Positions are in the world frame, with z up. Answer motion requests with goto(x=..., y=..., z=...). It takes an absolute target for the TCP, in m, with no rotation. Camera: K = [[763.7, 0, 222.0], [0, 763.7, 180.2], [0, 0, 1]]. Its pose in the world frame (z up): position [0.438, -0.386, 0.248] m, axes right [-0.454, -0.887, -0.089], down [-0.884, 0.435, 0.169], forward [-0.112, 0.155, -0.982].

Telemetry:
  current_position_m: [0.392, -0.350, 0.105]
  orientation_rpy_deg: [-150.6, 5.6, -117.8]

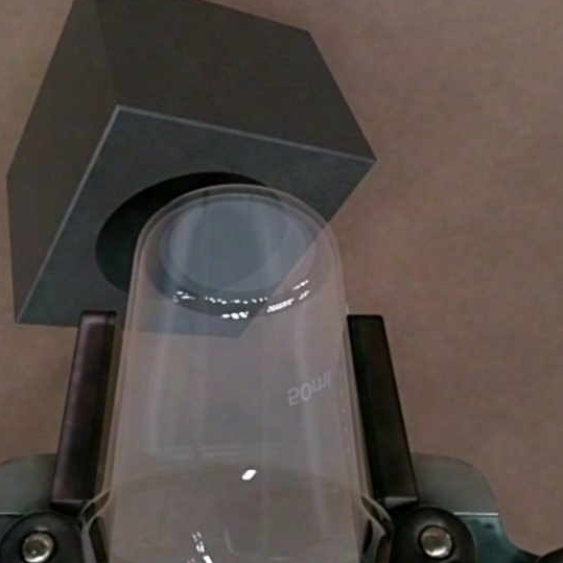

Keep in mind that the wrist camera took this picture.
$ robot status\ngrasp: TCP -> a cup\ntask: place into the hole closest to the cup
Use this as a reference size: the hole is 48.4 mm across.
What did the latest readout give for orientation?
[-150.6, 5.6, -117.8]

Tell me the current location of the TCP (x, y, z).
[0.392, -0.350, 0.105]

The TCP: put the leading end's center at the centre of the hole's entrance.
goto(x=0.394, y=-0.337, z=0.082)
